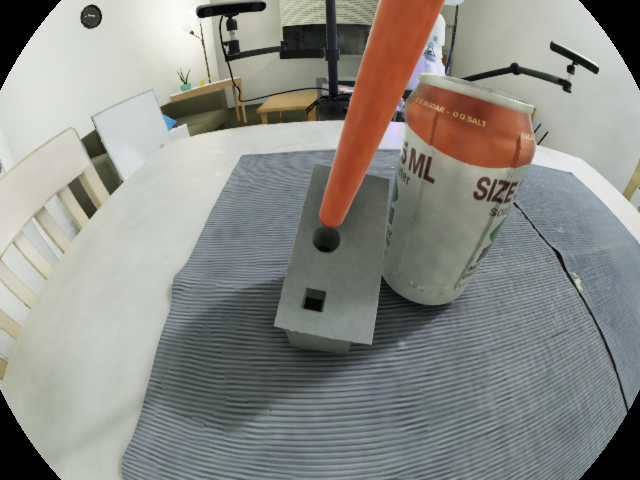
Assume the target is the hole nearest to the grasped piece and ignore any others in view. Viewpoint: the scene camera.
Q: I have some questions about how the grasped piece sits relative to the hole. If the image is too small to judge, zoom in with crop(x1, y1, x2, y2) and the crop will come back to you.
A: crop(290, 170, 390, 270)
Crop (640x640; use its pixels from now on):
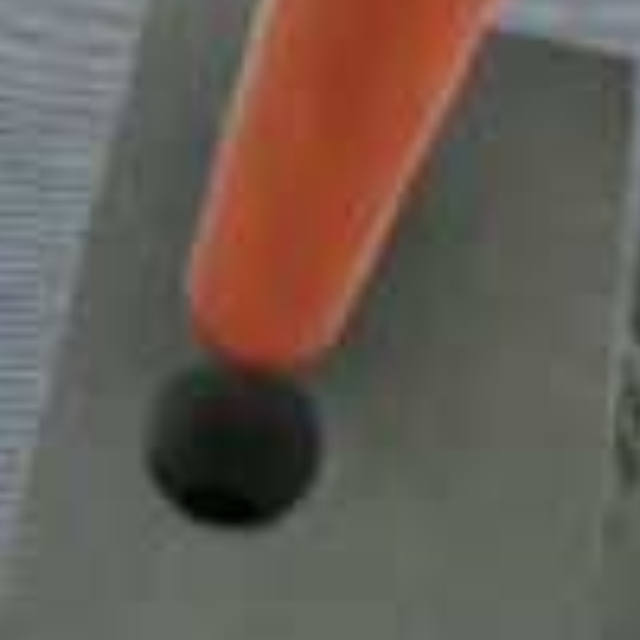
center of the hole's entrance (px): (232, 441)
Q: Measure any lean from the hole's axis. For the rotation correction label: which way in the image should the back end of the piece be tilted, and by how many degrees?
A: Left, 4.7°
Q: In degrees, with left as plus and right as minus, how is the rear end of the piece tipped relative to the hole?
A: -4.7°
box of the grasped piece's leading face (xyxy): [182, 234, 338, 376]
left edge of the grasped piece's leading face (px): (183, 286)
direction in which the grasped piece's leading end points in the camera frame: [-0.13, 0.37, 0.92]
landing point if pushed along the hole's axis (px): (248, 369)
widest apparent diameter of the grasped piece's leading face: 159 px
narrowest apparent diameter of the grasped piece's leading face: 138 px
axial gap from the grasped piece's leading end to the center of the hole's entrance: 7.9 mm
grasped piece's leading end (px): (261, 303)
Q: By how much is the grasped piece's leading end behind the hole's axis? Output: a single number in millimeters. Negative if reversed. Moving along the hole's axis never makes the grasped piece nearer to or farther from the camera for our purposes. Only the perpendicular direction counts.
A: +4.4
